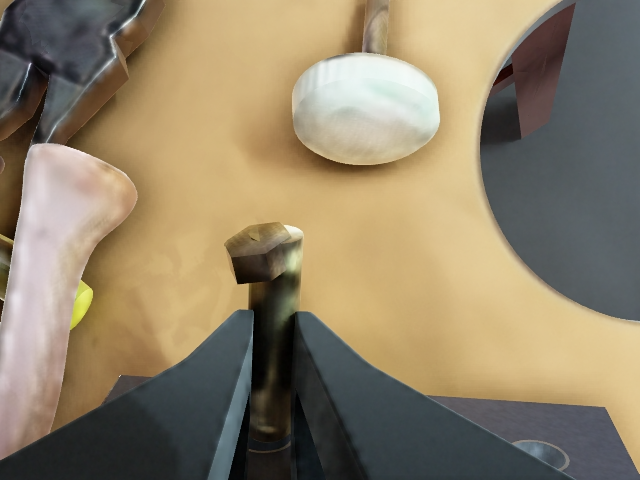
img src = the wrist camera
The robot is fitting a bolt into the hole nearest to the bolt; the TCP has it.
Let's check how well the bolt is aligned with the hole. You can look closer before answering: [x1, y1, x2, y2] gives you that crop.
[170, 230, 420, 480]
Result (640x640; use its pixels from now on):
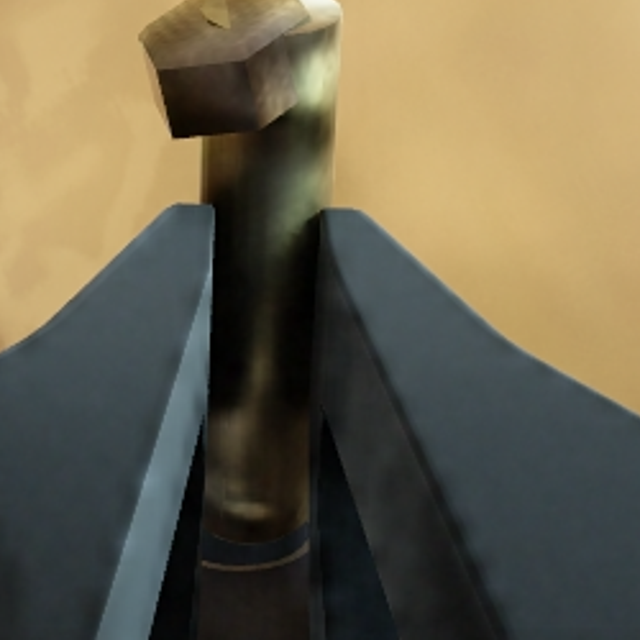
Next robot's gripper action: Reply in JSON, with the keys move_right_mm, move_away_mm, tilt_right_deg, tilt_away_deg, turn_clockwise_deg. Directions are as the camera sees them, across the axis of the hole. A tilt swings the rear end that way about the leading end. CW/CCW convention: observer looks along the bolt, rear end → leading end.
{"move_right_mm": -0.7, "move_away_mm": 0.0, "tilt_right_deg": -1, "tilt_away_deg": 5, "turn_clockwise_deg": 0}
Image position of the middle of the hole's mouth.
x=240, y=529
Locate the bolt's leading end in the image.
x=250, y=518
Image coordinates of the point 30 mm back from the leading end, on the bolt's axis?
x=258, y=149
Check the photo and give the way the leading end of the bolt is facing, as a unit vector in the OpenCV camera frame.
[-0.05, 0.91, 0.42]
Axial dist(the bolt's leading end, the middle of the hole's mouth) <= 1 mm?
Yes
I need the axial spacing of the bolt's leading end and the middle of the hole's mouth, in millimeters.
1 mm
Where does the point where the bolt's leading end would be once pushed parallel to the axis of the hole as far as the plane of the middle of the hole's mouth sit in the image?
x=249, y=529
